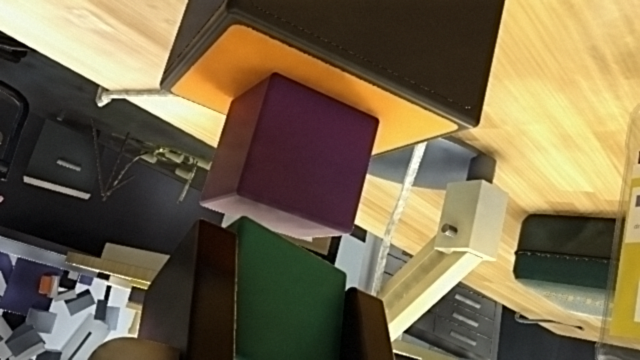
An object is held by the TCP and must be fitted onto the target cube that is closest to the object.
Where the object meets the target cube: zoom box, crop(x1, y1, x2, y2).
crop(150, 80, 430, 360)
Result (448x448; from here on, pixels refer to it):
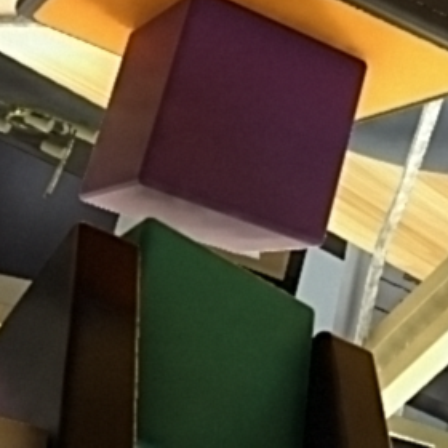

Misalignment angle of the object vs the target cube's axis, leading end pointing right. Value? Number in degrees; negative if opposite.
-4

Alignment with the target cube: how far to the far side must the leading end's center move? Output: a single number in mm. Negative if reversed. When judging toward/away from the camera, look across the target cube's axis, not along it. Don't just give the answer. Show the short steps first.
Leading end at [173, 299], target cube at [194, 223]
Gap along the axis ≈ 10.5 mm
Pushed straight on, it lands at [196, 217]
Its miss has a component of 6.1 px to the near side
Scale that way ≈ 1.36 px/mm
Offset = 6.1 / 1.36 = 4.5 mm
Answer: +4.5

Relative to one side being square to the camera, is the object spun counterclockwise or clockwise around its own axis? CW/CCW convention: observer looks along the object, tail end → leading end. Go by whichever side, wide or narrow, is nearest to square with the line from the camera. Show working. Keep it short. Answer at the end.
Across its leading end, its midline runs from [87, 254] to [252, 341]
Square to the camera, that would run from [70, 280] to [274, 318]
So it's rolled about 31° clockwise
Answer: clockwise

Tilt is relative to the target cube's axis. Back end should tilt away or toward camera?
away

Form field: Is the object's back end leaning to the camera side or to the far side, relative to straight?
The back end leans 26° to the camera side.

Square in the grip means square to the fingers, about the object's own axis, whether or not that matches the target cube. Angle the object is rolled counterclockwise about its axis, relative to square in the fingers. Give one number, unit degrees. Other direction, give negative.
-7

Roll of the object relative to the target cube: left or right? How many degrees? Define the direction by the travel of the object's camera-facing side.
right, 9°

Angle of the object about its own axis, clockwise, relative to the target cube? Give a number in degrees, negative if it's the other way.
+9

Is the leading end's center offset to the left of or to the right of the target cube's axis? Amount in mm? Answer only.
right, 0.1 mm
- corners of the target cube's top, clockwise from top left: [74, 199], [138, 182], [326, 249], [238, 255]
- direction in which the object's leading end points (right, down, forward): [0.10, -0.76, 0.64]
